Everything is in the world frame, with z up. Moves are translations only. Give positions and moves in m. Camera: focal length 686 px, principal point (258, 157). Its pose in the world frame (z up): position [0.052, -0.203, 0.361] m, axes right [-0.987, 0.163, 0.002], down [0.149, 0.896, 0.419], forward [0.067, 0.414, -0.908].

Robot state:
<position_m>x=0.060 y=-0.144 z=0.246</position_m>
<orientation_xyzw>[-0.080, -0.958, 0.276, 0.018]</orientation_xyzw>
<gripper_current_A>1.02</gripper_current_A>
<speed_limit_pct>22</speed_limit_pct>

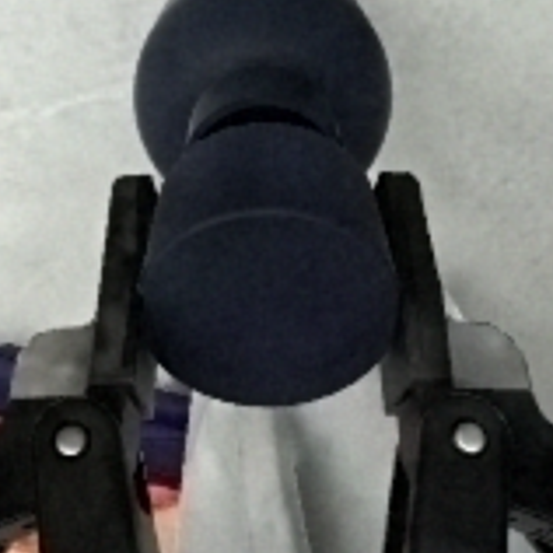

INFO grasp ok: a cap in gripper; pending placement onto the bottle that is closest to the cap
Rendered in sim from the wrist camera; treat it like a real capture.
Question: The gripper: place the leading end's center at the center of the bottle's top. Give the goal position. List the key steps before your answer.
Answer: Now at x=0.060 y=-0.144 z=0.246
Move by x=0.000 y=0.000 z=-0.018
x: 0.060 + 0.000 = 0.060
y: -0.144 + 0.000 = -0.144
z: 0.246 - 0.018 = 0.228
Final answer: x=0.060 y=-0.144 z=0.228
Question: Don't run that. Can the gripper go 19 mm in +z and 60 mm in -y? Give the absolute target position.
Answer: x=0.060 y=-0.204 z=0.265
